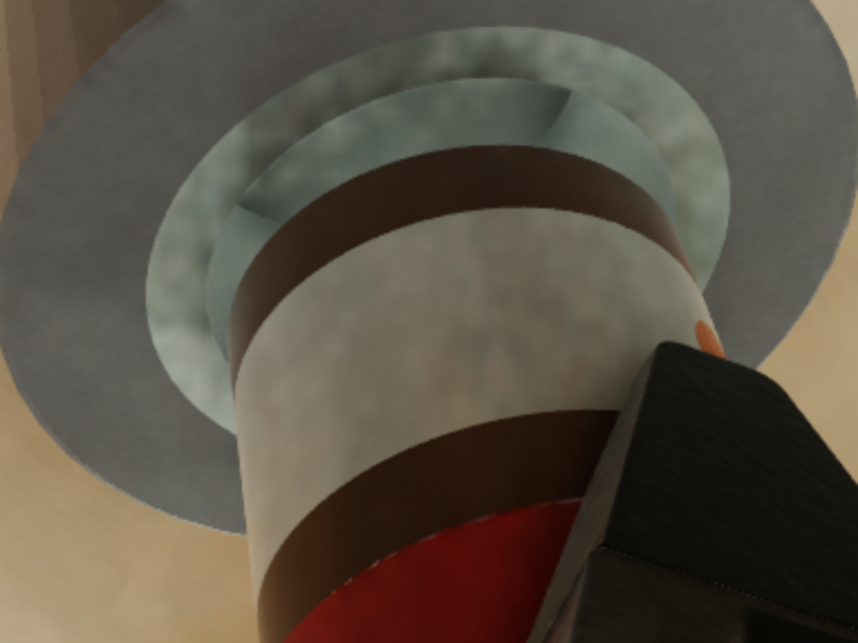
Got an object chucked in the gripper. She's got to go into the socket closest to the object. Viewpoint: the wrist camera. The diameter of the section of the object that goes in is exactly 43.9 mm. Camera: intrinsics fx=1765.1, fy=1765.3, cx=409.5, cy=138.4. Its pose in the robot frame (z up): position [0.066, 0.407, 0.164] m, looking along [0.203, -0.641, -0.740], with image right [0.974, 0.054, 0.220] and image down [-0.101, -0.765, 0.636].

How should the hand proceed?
Swing the object's back end 4° to the right, pivoting on its leading end. Then guide it straight in.

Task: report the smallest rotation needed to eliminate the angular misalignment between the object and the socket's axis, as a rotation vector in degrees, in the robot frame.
[-1, 4, 0]

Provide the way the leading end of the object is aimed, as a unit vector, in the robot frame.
[0.06, 0.01, -1.00]

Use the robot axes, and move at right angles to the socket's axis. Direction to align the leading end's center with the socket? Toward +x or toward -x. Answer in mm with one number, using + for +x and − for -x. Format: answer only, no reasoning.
0.3
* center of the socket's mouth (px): [445, 268]
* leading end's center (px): [456, 305]
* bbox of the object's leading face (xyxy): [230, 134, 675, 451]
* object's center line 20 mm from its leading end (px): [497, 471]
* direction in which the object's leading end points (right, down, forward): [-0.16, -0.65, 0.74]
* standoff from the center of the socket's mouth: 5.5 mm
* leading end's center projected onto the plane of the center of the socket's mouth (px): [443, 266]
